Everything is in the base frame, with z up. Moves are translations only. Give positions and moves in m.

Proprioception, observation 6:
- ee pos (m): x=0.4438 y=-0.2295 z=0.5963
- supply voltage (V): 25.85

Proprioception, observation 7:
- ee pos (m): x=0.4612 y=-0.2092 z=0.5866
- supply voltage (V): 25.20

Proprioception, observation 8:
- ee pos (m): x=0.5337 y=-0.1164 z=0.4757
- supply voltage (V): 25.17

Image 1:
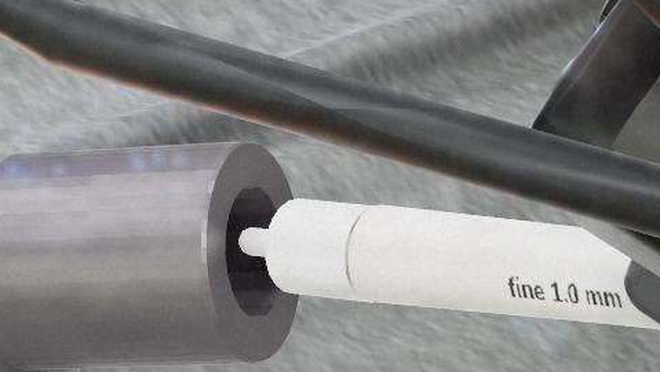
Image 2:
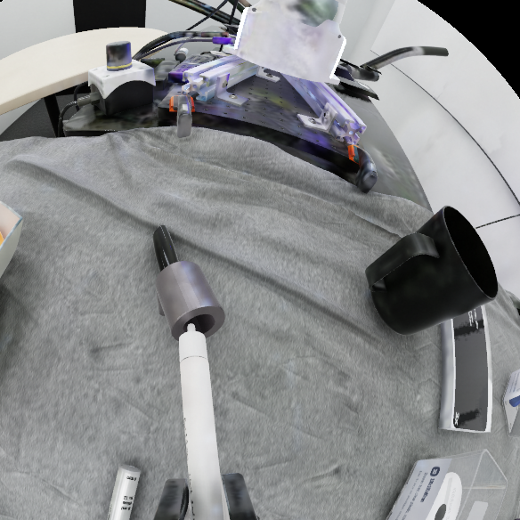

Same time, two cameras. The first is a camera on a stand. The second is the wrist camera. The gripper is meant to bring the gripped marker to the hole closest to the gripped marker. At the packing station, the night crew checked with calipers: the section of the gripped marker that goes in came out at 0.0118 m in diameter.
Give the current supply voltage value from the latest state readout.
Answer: 25.17 V
